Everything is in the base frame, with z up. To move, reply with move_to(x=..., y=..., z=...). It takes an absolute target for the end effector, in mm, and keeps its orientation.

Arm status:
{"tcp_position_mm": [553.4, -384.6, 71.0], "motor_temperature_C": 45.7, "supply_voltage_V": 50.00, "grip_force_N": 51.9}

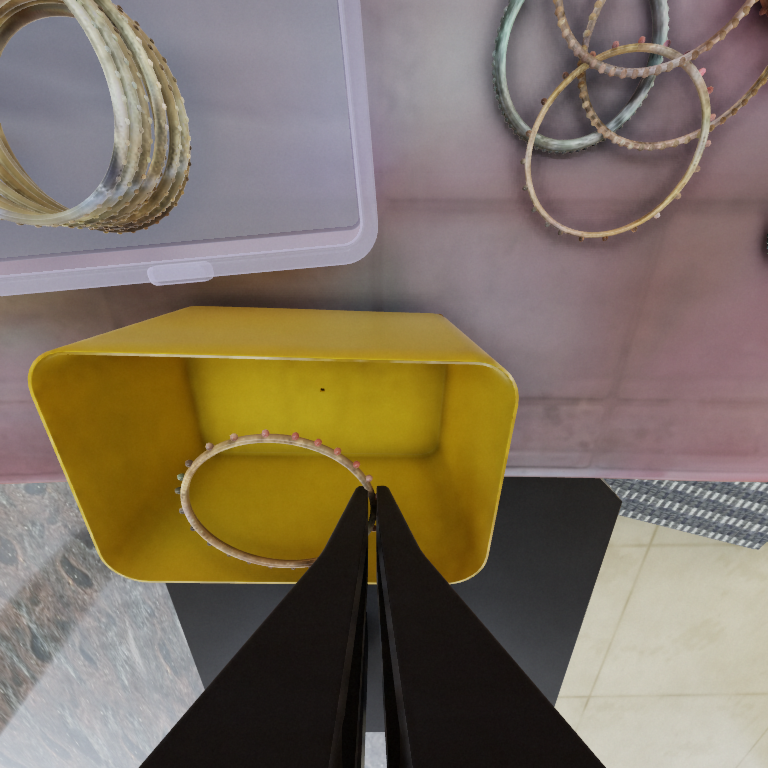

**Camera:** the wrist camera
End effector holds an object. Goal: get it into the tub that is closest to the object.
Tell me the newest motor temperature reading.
45.7 C
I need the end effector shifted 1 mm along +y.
move_to(x=553.4, y=-383.6, z=71.0)
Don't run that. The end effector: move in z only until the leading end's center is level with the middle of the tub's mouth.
move_to(x=553.4, y=-384.6, z=67.4)
